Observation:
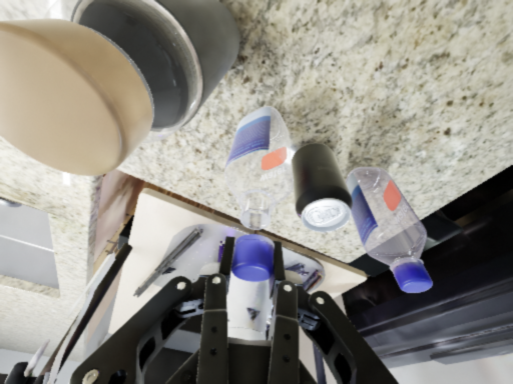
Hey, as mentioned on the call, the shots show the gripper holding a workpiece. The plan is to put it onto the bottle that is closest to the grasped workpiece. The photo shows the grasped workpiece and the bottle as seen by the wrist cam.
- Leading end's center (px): (254, 245)
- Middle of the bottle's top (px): (255, 219)
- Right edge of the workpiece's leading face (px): (274, 246)
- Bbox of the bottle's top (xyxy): [240, 208, 270, 229]
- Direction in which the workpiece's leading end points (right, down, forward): [0.08, -0.72, 0.69]
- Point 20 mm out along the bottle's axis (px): (253, 239)
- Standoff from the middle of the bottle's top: 19.5 mm
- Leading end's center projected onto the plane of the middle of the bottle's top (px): (256, 225)
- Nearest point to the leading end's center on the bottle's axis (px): (253, 239)
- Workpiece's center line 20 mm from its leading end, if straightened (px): (252, 268)
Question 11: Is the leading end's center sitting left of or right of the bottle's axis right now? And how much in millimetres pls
Right, 1.3 mm
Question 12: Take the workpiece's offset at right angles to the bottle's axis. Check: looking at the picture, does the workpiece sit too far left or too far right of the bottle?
Too far right
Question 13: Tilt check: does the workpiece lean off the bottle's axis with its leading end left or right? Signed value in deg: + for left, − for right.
0
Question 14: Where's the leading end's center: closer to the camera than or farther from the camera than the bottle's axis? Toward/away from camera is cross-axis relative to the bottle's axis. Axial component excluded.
Farther
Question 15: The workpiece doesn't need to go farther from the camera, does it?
No, it doesn't.
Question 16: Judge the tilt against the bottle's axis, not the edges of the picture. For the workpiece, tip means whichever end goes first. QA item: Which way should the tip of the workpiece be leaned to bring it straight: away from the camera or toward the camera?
The tip should be leaned 5° away from the camera.
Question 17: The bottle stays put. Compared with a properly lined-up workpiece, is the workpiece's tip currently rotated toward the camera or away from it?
The tip is rotated 5° toward the camera.
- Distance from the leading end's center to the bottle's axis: 7.2 mm
